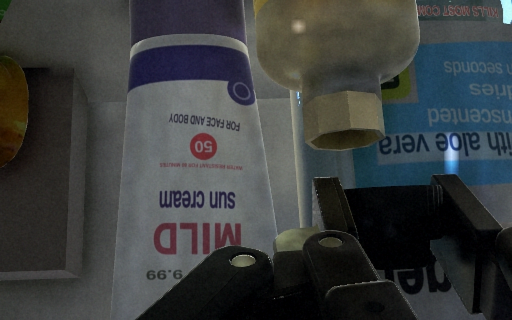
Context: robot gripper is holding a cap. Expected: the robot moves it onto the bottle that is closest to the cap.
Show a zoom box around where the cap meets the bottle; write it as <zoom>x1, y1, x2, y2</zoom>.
<zoom>200, 20, 500, 320</zoom>
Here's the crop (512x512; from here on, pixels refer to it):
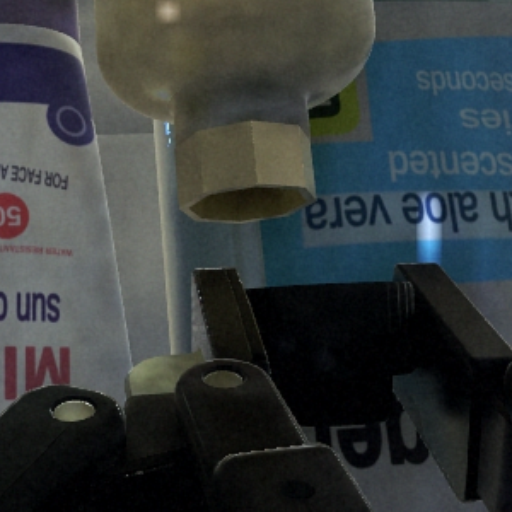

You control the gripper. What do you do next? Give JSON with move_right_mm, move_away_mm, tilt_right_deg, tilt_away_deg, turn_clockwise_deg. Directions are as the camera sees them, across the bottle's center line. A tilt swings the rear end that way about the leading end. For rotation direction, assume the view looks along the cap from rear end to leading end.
{"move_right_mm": -10.0, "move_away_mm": 0.5, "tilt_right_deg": 2, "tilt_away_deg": -9, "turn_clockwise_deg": 0}

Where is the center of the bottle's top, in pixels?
(248, 205)

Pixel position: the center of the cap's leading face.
(321, 287)

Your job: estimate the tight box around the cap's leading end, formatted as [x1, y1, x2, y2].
[233, 281, 412, 292]

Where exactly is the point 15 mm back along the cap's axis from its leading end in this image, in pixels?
(327, 384)

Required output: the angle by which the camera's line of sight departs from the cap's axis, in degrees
88°

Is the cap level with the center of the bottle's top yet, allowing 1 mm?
no

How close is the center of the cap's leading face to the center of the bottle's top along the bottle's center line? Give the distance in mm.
14.6 mm

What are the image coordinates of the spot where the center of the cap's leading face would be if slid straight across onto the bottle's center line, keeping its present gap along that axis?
(256, 293)

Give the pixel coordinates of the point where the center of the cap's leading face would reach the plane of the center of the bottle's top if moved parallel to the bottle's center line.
(311, 197)

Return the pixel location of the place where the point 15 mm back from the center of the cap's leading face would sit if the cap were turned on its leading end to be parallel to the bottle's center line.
(331, 383)

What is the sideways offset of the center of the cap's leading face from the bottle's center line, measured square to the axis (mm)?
10.0 mm
